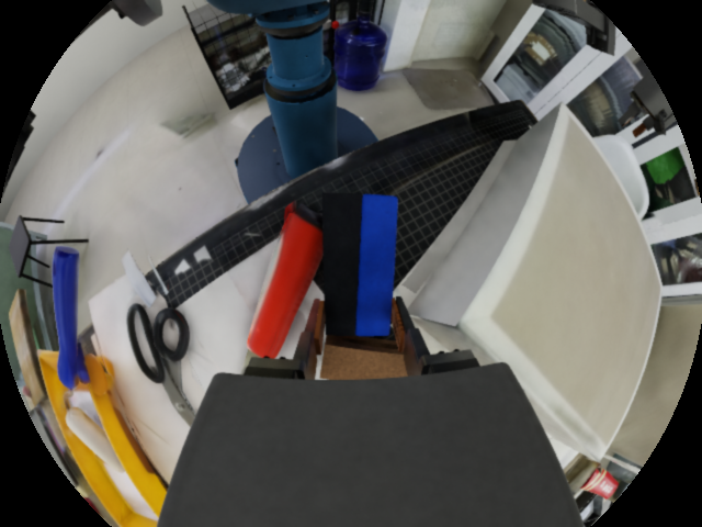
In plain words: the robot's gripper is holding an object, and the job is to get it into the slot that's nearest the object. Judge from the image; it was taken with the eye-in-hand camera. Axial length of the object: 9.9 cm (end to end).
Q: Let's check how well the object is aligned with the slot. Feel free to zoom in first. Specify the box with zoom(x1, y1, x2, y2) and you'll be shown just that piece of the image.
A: zoom(290, 150, 520, 380)
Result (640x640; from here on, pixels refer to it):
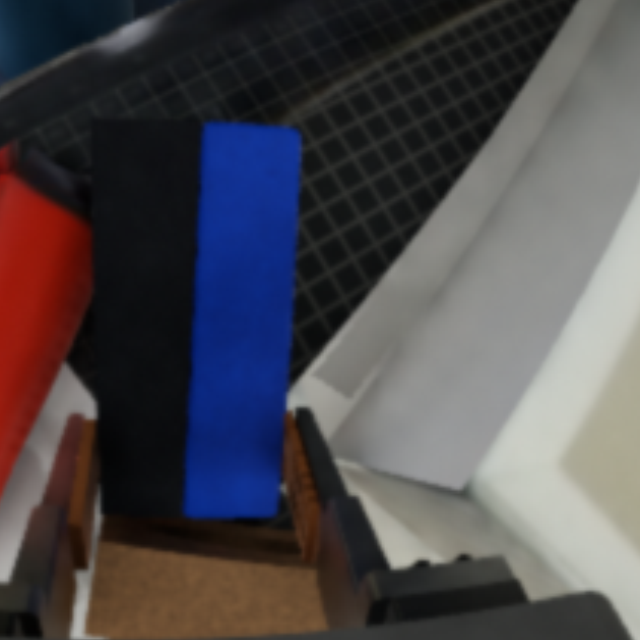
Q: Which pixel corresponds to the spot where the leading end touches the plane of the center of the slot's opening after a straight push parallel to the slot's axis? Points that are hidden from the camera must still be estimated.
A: (183, 531)
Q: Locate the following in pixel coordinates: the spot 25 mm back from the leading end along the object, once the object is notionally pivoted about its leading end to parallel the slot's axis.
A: (206, 431)
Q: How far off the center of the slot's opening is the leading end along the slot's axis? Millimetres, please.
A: 4.7 mm
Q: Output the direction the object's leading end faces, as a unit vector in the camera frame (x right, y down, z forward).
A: [-0.03, 0.97, 0.23]
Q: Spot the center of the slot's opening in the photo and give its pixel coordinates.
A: (234, 541)
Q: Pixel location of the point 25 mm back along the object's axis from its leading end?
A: (191, 428)
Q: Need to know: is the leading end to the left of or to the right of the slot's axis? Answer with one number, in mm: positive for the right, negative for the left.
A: -13.7
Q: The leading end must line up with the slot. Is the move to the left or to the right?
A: Right
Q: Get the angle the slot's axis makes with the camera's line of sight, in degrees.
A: 58
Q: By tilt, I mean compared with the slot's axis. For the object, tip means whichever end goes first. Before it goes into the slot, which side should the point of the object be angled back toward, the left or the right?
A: It should be angled back toward the left.
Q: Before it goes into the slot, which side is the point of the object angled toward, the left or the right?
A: It's angled toward the right.
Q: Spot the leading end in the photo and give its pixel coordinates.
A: (187, 516)
